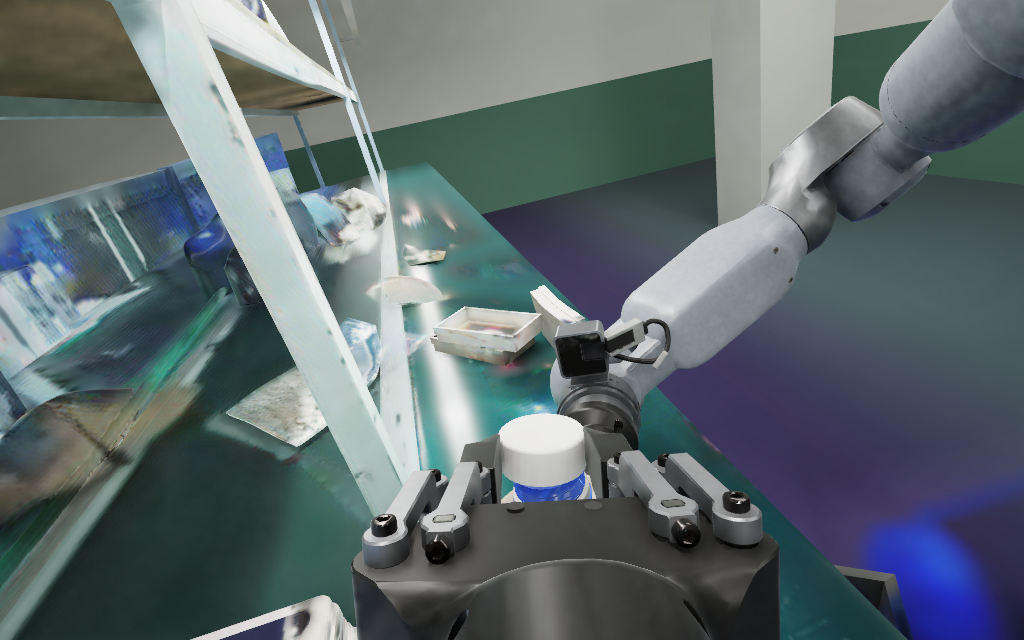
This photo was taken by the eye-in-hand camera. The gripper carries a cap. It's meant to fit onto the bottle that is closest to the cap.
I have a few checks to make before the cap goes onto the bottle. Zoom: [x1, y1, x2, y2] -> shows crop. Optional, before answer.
[480, 380, 640, 540]
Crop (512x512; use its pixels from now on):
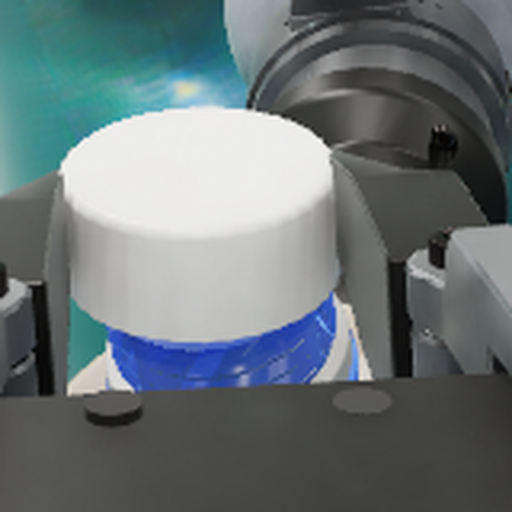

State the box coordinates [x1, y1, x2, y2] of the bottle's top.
[104, 203, 320, 350]

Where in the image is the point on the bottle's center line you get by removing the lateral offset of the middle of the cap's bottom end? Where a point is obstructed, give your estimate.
(204, 237)

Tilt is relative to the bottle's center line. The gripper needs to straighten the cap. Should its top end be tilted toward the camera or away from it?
toward

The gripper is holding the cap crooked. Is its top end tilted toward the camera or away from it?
away

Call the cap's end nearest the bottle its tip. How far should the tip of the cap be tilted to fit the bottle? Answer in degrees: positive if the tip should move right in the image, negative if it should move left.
+8°

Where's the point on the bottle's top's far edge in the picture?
(197, 206)

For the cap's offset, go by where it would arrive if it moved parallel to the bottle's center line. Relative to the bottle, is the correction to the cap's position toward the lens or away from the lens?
Away from the lens

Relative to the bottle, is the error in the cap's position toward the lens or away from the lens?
Toward the lens

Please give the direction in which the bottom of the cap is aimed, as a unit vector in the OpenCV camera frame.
[0.07, 0.97, 0.24]

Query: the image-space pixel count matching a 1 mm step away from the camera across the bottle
4.8

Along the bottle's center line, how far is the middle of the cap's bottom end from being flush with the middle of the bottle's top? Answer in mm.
6.2 mm

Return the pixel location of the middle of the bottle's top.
(212, 273)

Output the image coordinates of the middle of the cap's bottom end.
(202, 267)

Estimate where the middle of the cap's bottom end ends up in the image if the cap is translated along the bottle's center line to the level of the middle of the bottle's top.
(209, 303)
